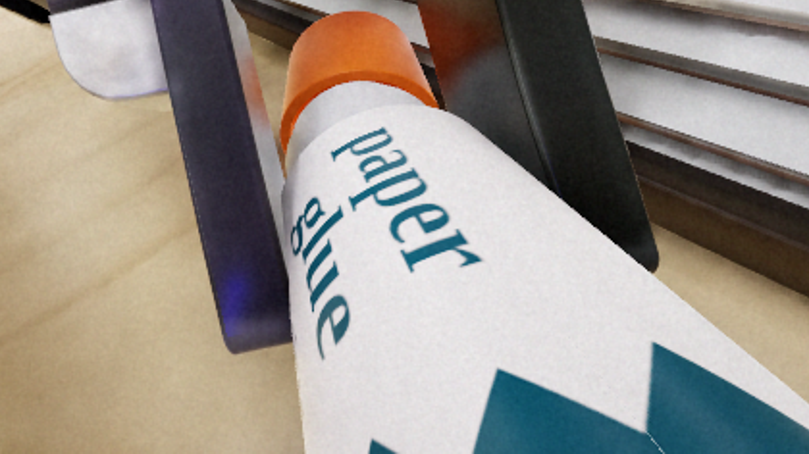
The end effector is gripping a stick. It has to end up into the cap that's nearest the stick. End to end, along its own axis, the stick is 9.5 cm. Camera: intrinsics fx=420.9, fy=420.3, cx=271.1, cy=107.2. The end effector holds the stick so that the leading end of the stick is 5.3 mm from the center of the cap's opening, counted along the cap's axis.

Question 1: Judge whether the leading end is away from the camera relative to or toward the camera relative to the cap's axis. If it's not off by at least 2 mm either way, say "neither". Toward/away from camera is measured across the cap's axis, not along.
Toward

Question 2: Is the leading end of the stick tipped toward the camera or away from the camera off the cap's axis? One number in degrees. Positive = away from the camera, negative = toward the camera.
14

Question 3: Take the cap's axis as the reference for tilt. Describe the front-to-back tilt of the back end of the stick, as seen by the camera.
Leaning toward the camera
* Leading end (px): (355, 143)
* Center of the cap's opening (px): (359, 137)
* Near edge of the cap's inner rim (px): (352, 80)
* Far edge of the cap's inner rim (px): (364, 185)
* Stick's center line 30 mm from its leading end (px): (432, 288)
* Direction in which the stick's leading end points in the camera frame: [-0.05, -0.37, 0.93]
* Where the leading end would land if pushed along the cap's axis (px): (353, 122)
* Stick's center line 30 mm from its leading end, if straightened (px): (379, 341)
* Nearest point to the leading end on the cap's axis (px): (361, 159)
